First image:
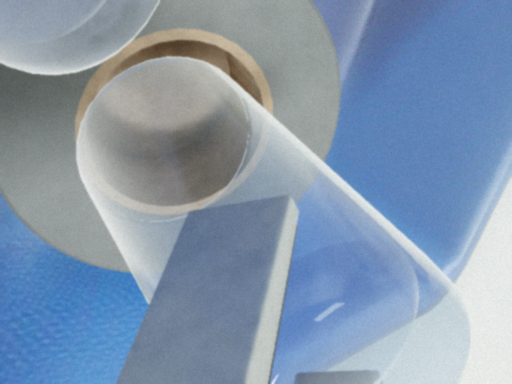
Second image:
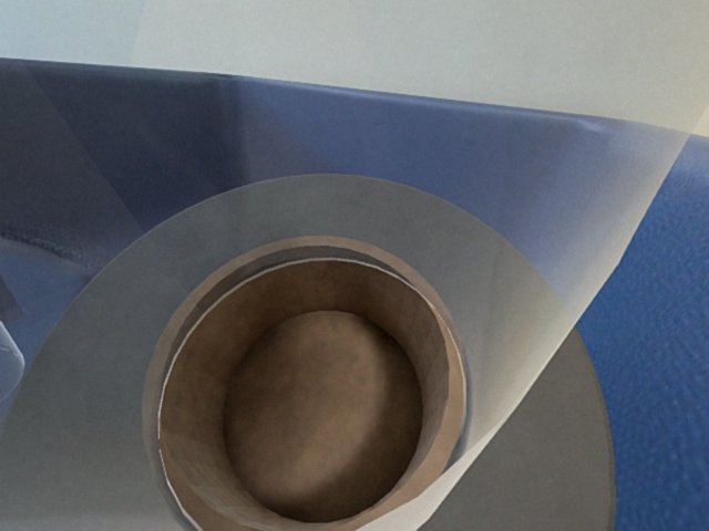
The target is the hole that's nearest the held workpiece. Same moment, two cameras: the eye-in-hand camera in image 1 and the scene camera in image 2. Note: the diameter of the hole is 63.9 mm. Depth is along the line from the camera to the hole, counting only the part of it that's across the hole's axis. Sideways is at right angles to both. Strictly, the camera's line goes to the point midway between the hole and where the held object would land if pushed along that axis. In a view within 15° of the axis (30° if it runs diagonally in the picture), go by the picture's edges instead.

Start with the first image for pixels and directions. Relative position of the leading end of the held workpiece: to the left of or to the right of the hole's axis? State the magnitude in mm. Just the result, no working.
Left, 6.1 mm
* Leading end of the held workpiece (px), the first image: (168, 144)
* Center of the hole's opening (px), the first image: (179, 129)
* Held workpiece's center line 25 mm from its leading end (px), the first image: (192, 175)
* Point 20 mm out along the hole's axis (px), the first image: (194, 154)
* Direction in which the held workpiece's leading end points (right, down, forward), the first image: [-0.42, -0.45, 0.79]
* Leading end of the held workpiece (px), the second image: (313, 371)
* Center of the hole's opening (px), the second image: (306, 354)
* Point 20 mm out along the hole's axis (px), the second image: (291, 313)
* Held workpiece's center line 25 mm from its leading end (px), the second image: (288, 304)
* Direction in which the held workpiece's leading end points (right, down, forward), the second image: [0.05, 0.64, 0.76]
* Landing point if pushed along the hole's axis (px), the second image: (316, 378)
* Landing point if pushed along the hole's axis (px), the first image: (165, 138)
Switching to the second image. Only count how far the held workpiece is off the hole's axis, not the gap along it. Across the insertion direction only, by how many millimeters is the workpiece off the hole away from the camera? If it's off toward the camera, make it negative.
-6.1 mm
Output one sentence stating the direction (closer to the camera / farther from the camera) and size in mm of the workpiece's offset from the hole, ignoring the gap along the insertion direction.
The workpiece is 6.1 mm closer to the camera.
